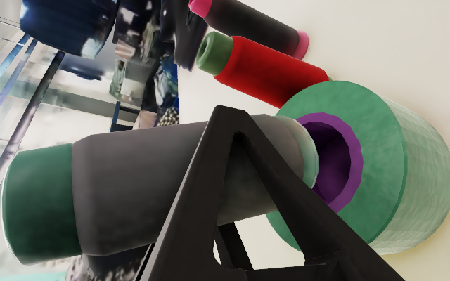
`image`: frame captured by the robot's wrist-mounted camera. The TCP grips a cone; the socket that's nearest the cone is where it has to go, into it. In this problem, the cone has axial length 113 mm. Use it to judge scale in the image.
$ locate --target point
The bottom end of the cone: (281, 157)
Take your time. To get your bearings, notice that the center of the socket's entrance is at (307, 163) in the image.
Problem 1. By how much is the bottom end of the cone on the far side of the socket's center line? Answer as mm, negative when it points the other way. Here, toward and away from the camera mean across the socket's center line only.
0
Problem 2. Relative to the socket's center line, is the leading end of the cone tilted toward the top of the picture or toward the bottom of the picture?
Up
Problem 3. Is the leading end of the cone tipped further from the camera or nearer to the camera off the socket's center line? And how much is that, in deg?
Further, 3.1°
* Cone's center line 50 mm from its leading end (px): (199, 170)
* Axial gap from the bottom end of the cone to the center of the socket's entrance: 21 mm
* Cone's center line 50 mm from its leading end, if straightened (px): (200, 140)
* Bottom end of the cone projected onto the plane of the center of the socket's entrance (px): (307, 163)
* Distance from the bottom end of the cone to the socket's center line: 0 mm
